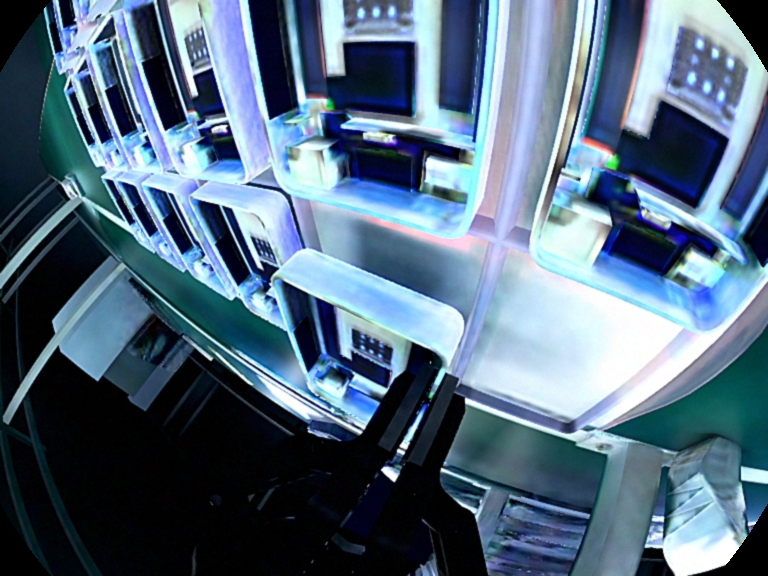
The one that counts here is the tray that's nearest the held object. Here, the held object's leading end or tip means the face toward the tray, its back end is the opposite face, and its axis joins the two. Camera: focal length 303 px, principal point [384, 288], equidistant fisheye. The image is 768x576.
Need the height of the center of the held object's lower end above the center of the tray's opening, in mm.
19.5 mm
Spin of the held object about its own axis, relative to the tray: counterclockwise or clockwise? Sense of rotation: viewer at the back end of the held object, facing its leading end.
clockwise
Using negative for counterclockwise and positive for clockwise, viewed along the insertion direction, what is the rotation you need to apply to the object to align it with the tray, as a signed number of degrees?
-5°
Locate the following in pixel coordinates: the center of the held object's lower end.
[373, 351]
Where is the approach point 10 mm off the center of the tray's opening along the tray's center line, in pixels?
[377, 326]
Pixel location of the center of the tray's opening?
[386, 311]
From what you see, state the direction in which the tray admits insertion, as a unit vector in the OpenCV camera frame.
[0.47, -0.68, 0.56]
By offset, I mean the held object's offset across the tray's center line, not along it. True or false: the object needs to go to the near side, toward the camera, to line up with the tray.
True
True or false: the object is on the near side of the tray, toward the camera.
False
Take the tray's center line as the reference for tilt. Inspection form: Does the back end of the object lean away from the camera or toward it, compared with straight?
The back end leans 4° toward the camera.
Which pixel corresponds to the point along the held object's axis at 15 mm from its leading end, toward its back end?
[357, 376]
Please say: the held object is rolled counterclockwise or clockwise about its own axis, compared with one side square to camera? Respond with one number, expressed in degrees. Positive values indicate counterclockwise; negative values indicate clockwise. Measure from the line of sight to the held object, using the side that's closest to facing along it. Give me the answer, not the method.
14
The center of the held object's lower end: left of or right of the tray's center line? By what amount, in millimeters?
right, 4.8 mm
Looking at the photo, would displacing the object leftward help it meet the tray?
Yes
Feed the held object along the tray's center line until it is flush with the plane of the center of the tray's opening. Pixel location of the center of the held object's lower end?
[392, 321]
